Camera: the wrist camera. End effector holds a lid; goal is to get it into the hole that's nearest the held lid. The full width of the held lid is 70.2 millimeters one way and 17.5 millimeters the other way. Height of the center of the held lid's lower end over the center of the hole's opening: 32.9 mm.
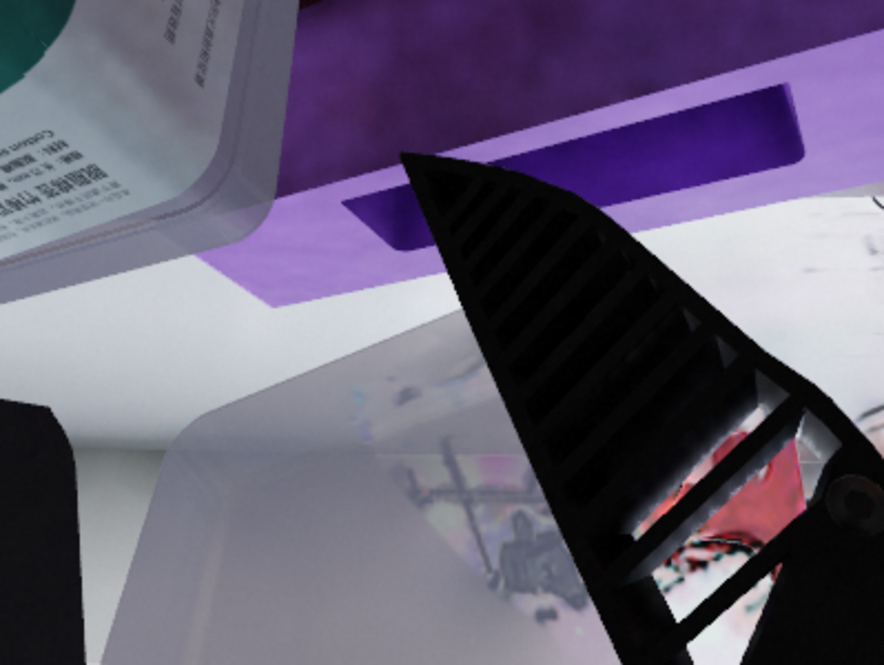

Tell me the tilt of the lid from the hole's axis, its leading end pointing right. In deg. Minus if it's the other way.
-3
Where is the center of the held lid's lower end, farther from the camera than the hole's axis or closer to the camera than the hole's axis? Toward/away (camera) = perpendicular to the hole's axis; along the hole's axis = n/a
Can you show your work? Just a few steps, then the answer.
Leading end at (369, 390), hole at (559, 182)
Gap along the axis ≈ 32.9 mm
Pushed straight in, it lands at (372, 221)
Its miss has a component of 32.1 px farther from the camera
Scale that way ≈ 2.81 px/mm
Offset = 32.1 / 2.81 = 11.4 mm
Answer: farther
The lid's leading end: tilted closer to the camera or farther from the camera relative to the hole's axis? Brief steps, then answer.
If it were straight, the lid would be seen about 71° from end-on
It's seen about 42° from end-on
Its tail end leans 71 - 42 = 29° closer to the camera, so its leading end points farther from the camera
Answer: farther
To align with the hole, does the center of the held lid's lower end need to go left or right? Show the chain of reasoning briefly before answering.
Leading end at (369, 390), hole at (559, 182)
Gap along the axis ≈ 32.9 mm
Pushed straight in, it lands at (372, 221)
Its miss has a component of 188.4 px left
Scale that way ≈ 5.52 px/mm
Offset = 188.4 / 5.52 = 34.1 mm
Answer: right
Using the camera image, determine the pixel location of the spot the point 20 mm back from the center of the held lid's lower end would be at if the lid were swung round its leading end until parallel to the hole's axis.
(366, 517)
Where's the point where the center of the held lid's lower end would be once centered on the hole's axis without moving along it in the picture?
(583, 365)
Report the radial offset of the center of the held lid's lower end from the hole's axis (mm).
36.0
